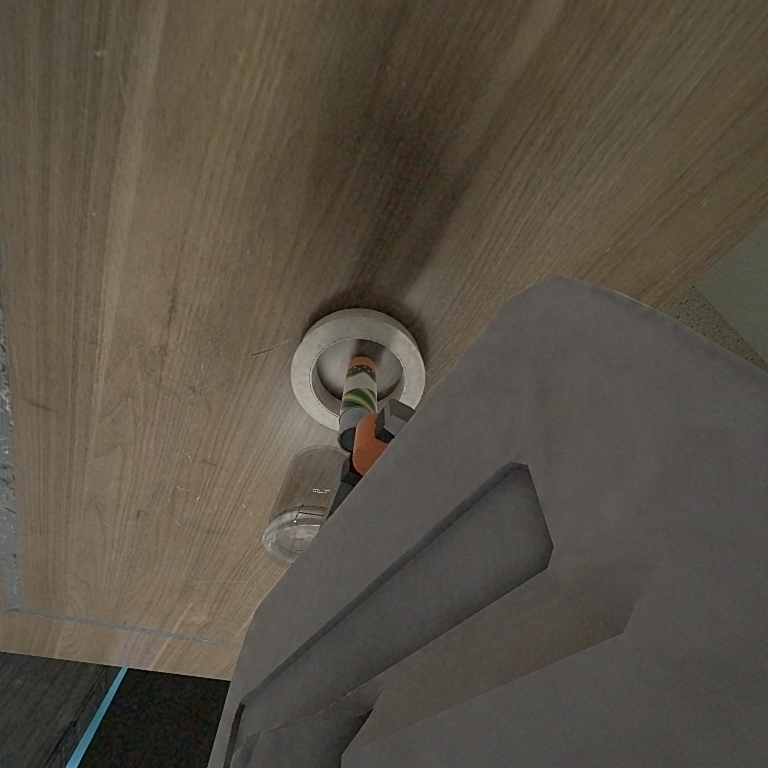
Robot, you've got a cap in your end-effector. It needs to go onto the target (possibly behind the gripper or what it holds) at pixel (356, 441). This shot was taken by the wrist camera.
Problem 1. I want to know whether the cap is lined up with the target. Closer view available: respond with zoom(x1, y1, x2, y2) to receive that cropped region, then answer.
zoom(290, 350, 430, 490)
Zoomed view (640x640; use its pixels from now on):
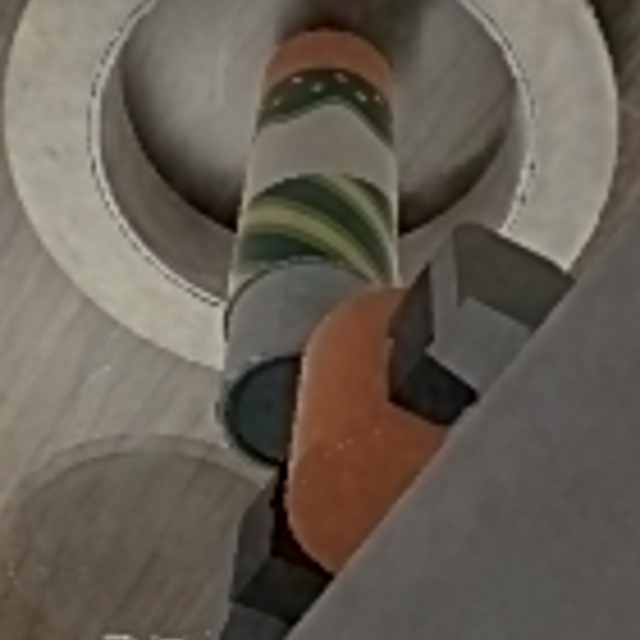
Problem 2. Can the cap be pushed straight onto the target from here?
No. Tilt the cap's back end 2 deg right, pivoting on its leading end. Shift the cap 13.3 mm left and 14.3 mm to the far side. Then guide it straight on.
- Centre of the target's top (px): [305, 416]
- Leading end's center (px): [407, 372]
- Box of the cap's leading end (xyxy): [303, 286, 512, 452]
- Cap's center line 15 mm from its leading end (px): [405, 453]
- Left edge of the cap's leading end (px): [302, 368]
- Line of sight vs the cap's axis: 39 deg
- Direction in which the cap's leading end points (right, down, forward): [0.00, -0.48, 0.88]
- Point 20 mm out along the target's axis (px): [298, 527]
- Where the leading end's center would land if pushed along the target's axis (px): [406, 335]
